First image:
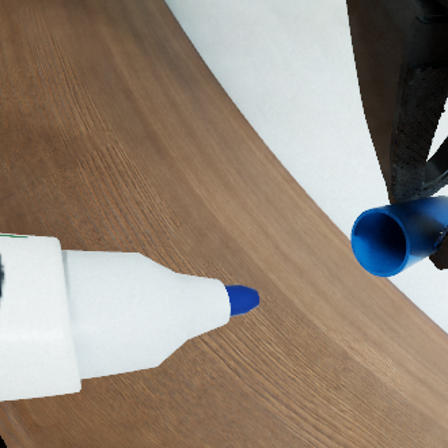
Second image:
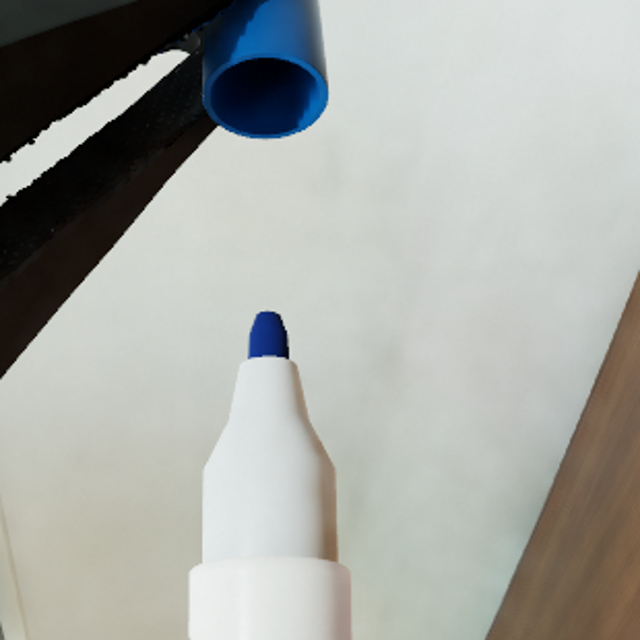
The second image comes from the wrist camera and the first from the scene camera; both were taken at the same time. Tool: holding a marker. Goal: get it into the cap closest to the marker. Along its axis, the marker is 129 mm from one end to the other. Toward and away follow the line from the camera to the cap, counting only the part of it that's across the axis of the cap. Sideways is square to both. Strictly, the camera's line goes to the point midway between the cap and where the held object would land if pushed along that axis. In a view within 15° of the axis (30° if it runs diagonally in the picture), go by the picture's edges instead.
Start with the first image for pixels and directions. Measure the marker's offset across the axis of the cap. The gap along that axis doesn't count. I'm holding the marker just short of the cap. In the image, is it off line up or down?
down
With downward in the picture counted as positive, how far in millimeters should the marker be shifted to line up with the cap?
-1.4 mm
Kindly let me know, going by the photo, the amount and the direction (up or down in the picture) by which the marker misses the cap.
Down, 1.4 mm
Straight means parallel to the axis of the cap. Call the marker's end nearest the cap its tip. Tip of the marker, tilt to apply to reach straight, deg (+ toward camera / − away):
-3°
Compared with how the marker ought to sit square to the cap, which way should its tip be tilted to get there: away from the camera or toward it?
Away from the camera
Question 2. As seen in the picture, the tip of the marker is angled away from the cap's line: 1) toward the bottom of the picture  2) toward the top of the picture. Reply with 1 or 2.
1
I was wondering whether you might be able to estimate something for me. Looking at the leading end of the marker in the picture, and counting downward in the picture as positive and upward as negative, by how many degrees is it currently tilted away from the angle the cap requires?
+10°
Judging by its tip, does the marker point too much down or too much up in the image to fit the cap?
down
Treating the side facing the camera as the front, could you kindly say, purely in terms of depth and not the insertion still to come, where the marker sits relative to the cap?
In front of it
